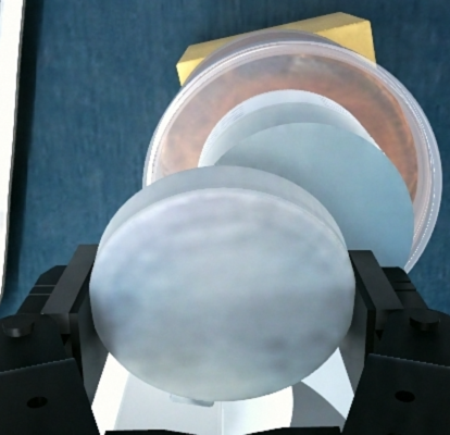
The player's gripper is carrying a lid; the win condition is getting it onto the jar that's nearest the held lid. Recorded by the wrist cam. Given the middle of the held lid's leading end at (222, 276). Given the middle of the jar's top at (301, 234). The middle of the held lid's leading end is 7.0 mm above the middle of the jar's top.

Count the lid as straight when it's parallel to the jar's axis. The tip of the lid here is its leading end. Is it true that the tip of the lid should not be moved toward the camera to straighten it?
Yes
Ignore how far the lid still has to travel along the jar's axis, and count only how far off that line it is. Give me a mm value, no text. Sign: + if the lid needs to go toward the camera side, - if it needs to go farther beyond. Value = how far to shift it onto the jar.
4.8
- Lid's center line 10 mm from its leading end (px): (223, 307)
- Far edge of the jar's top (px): (309, 334)
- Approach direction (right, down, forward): [-0.01, -0.33, 0.94]
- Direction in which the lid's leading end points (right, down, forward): [-0.03, -0.52, 0.85]
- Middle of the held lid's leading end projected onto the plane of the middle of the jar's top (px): (223, 263)
